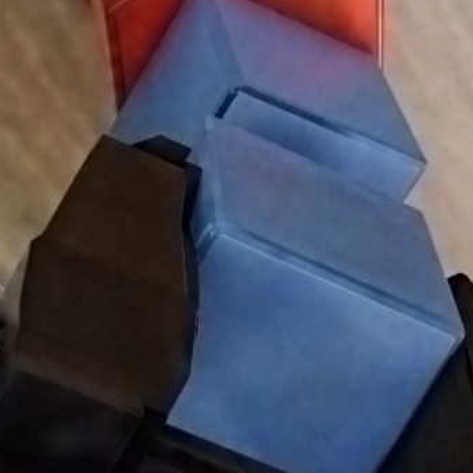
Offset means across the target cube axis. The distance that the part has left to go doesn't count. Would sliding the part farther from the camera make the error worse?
No
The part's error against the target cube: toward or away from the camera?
Toward
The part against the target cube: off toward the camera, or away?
toward the camera
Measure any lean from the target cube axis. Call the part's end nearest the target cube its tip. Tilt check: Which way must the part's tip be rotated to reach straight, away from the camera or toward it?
The tip must be rotated 9° toward the camera.
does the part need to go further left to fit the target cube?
no
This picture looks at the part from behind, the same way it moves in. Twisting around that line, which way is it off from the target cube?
Counterclockwise.
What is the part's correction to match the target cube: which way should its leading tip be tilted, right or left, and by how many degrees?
Left, 4 degrees
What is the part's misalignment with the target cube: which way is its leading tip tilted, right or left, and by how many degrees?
Right, 4 degrees
